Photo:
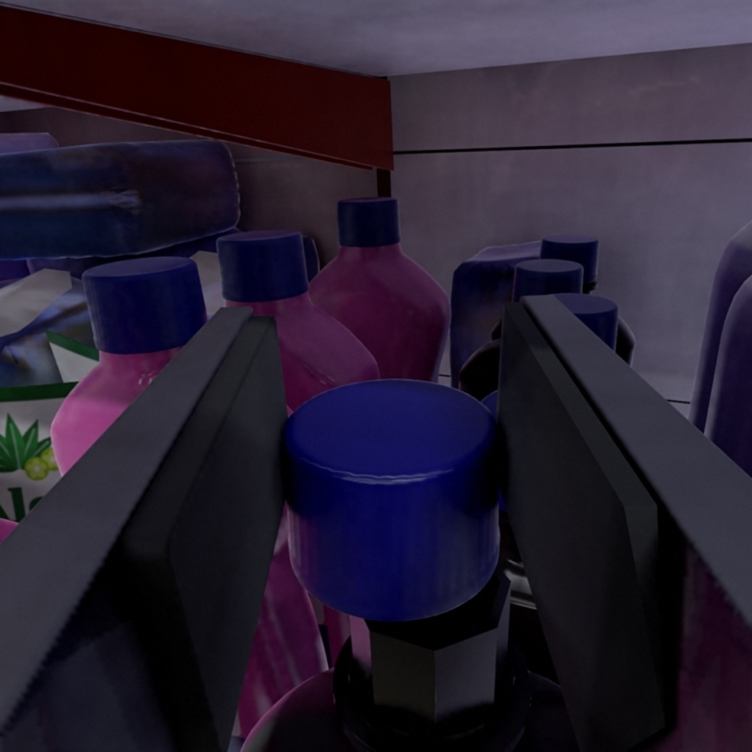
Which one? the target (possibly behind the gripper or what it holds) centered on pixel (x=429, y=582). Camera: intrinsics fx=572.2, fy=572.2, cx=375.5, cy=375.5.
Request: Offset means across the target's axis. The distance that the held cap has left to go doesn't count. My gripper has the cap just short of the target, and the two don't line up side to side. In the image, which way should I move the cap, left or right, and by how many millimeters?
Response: Right, 4.8 mm
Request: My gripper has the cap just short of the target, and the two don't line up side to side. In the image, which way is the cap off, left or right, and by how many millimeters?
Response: Left, 4.8 mm
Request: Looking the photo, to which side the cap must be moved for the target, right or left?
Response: Right
